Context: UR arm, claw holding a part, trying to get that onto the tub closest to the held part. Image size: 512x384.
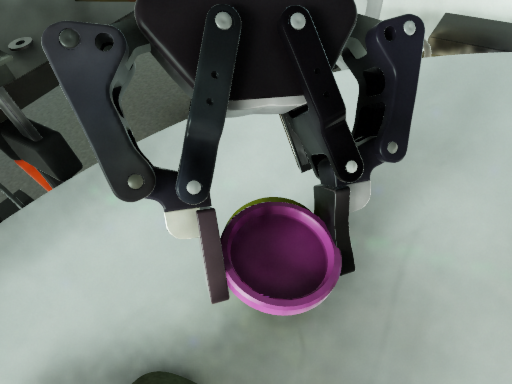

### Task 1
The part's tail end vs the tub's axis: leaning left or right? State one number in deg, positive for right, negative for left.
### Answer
9
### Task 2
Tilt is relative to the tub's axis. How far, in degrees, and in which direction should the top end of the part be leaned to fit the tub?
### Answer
9° to the left
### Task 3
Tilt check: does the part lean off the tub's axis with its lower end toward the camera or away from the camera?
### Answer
toward
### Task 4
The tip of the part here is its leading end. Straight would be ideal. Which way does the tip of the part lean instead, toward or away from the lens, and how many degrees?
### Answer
Toward the lens, 2°
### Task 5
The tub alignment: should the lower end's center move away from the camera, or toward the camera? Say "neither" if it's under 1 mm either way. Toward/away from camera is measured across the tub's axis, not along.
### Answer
away
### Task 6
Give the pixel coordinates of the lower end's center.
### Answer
[278, 255]
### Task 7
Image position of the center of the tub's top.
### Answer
[272, 237]
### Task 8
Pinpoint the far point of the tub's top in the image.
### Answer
[269, 196]
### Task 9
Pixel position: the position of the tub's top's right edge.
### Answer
[324, 233]
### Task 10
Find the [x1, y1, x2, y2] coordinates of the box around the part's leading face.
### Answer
[218, 208, 337, 315]
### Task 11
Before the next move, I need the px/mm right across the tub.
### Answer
2.2
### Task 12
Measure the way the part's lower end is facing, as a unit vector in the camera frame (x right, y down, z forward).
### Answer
[-0.08, 0.66, 0.75]
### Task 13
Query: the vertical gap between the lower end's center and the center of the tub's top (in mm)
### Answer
5.2 mm
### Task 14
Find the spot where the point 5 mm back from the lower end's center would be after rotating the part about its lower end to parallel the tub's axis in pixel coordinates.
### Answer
[278, 250]
